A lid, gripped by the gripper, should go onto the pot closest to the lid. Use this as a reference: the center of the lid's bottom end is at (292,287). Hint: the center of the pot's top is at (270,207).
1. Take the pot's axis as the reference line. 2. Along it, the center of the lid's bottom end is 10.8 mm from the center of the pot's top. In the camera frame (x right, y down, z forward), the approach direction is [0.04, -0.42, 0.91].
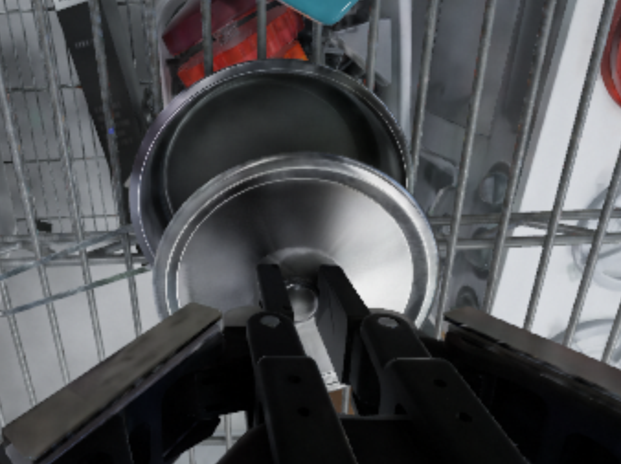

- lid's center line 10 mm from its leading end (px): (296,303)
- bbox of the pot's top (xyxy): [131, 58, 415, 324]
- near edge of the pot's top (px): (229,65)
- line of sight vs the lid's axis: 33°
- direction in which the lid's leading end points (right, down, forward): [0.05, -0.43, 0.90]
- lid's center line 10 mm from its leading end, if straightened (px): (297,303)
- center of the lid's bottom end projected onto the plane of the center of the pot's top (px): (288,272)
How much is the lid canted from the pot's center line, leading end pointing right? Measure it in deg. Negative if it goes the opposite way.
1
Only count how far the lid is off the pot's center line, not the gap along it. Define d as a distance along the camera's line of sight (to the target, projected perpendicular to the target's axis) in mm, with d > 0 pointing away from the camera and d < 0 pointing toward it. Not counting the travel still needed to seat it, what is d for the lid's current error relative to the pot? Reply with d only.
27.4
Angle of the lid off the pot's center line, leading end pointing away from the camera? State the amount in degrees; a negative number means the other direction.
-1
